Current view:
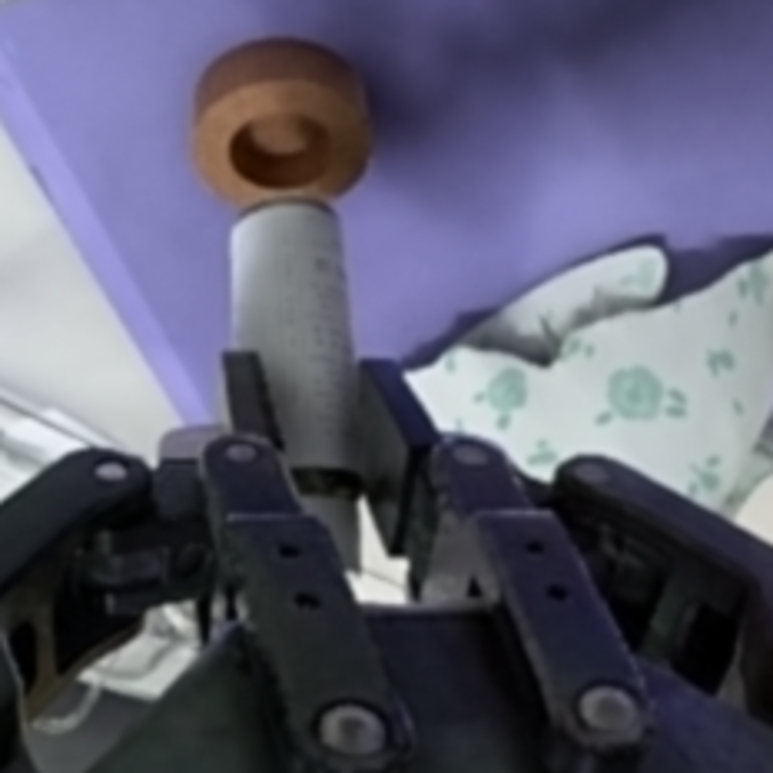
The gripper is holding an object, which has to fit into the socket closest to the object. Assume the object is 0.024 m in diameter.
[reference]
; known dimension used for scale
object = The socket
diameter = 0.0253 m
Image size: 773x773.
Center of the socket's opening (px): (282,152)
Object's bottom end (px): (286,222)
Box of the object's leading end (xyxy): [232, 191, 341, 251]
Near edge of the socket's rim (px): (279,111)
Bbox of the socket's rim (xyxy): [227, 111, 335, 190]
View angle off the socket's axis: 43°
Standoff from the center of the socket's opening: 24.1 mm
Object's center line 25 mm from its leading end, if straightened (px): (291,317)
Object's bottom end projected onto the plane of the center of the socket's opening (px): (282,146)
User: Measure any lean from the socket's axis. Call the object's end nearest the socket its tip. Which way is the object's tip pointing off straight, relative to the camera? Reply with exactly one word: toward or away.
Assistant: toward
